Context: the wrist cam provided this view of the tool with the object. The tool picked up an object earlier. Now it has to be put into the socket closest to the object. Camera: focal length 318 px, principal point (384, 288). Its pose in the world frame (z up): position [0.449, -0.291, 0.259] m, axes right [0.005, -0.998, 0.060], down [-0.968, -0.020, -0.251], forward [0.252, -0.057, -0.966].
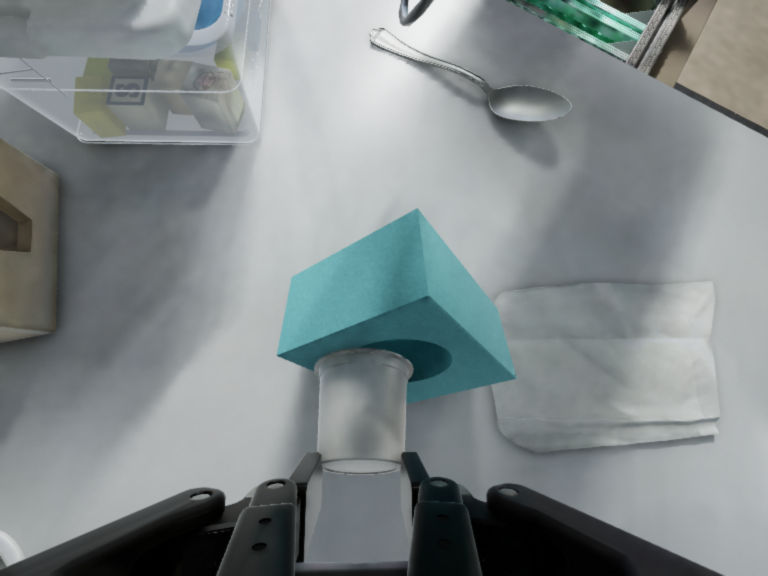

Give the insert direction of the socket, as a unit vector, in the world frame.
[0.93, 0.00, -0.37]
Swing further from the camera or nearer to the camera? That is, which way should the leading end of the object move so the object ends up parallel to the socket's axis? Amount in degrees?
2° nearer
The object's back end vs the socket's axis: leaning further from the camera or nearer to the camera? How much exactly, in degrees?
2° nearer
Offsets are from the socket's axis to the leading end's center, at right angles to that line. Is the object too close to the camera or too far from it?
Too far
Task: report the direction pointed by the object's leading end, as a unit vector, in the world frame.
[0.91, -0.01, -0.41]
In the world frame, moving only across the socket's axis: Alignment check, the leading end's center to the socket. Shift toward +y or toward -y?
-y
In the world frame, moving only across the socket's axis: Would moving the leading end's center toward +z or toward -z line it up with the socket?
+z
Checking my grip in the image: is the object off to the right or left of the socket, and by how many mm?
Left, 17 mm
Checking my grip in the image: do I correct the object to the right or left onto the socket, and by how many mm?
Right, 17 mm
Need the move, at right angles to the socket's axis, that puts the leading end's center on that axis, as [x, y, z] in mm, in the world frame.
[2.4, -17.1, 5.7]
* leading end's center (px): (364, 370)
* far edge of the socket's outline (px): (396, 383)
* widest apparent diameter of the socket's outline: 107 px
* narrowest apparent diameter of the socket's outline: 44 px
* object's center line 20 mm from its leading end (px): (362, 410)
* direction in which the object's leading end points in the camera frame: [-0.01, -0.78, 0.62]
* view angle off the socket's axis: 67°
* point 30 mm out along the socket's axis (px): (401, 427)
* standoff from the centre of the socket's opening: 1 mm
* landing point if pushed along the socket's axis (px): (364, 368)
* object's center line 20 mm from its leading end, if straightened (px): (363, 411)
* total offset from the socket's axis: 18 mm
